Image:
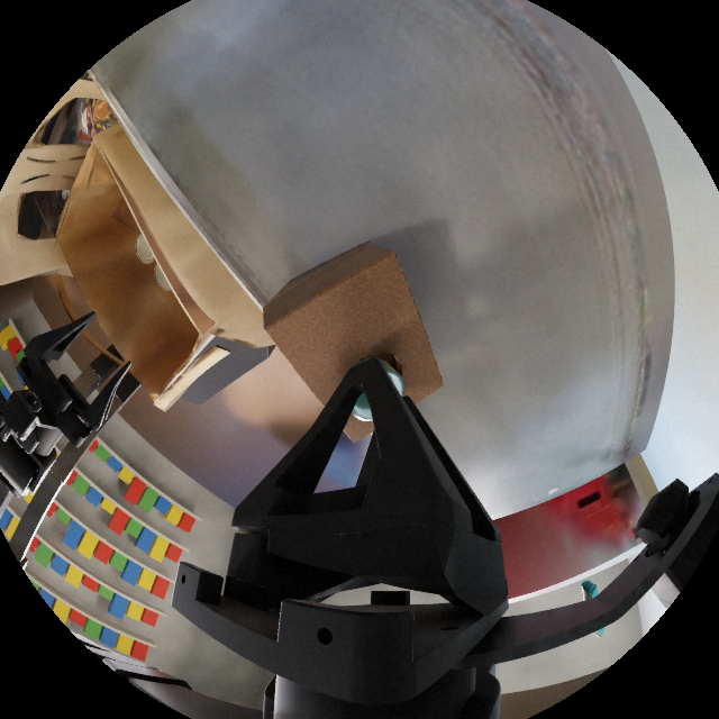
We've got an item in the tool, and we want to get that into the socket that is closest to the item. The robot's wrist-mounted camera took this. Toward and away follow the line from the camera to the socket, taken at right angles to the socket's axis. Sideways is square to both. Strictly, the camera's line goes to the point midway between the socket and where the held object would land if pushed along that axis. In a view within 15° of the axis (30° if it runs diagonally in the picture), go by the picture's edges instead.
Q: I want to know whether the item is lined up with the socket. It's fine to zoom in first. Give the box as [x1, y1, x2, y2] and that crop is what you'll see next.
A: [300, 320, 450, 470]
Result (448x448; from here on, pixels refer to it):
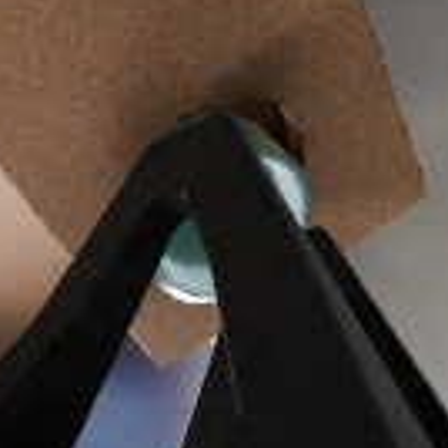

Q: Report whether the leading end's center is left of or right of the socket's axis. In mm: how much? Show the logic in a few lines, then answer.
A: Leading end at (202, 192), socket at (225, 175)
Gap along the axis ≈ 2.7 mm
Pushed straight in, it lands at (196, 184)
Its miss has a component of 29.0 px left
Scale that way ≈ 6.07 px/mm
Offset = 29.0 / 6.07 = 4.8 mm
=> Left, 4.8 mm

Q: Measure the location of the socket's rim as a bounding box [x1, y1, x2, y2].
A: [140, 94, 305, 249]

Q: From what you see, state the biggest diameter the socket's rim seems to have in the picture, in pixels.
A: 179 px

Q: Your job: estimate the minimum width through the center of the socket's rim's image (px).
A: 139 px

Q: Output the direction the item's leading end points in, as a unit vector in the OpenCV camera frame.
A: [-0.38, -0.41, 0.83]

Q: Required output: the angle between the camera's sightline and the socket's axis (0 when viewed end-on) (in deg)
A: 40°
